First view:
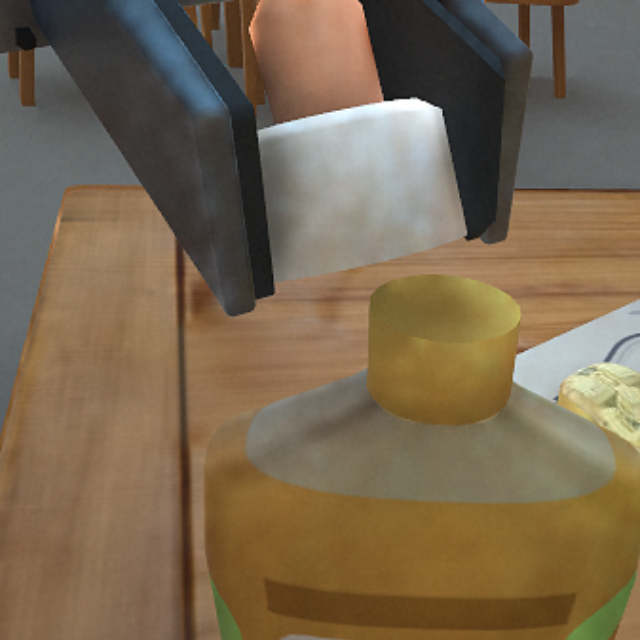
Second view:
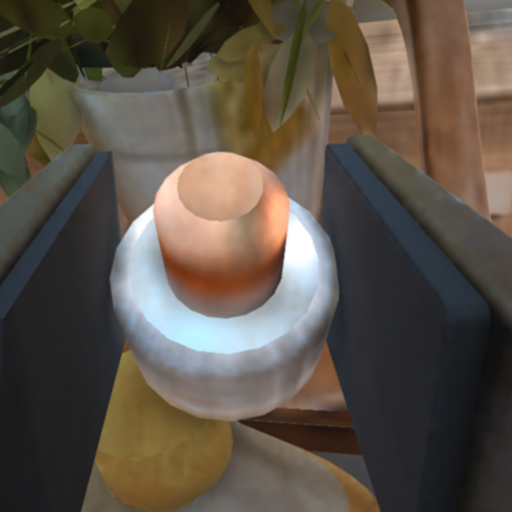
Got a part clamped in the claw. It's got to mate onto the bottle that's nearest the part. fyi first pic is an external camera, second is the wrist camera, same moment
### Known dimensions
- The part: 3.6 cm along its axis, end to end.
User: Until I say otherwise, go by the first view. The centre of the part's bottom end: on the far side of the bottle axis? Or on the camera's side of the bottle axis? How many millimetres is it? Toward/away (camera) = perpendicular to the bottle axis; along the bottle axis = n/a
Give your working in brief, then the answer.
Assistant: The first view: leading end at [364, 255], bottle at [445, 306]
The second view: leading end at [226, 325], bottle at [147, 395]
Let g be the gap along the axis, d the offset away from the first view's camera, and s the offset to the right in the first view
s ≈ -12.9 mm
In the first view it looks 6.2 mm out along the axis: 0.9 g + 0.43 d + 0.02 s = 6.2
In the second view it looks 5.7 mm out along the axis: 0.69 g - 0.49 d + 0.53 s = 5.7
Solving: g = 11.6 mm, d = -9.3 mm
Final answer: Camera's side, 9.3 mm
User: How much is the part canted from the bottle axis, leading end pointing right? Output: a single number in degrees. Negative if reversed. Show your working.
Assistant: Leading end at [364, 255]
30 mm back along its center line: [310, 34]
If it were straight, that would be at [370, 31]
The difference has a component of 66.3 px left
At about 7.73 px/mm, that's 66.3 / 7.73 = 8.6 mm
Its top leans asin(8.6 / 30) = 17° that way, so its leading end points right
Final answer: 17
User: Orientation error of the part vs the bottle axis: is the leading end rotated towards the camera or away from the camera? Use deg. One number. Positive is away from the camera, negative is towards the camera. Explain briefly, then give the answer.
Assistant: If it were straight, the part would be seen about 67° from end-on
It's seen about 85° from end-on
Its top leans 85 - 67 = 18° away from the camera, so its leading end points towards the camera
Final answer: -18
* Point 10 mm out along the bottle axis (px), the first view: [450, 248]
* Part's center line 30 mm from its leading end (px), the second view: [221, 218]
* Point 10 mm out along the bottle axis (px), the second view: [132, 354]
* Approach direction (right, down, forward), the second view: [0.17, 0.76, 0.62]
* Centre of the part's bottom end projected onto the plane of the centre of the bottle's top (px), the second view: [237, 374]
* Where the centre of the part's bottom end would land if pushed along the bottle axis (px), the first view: [363, 326]
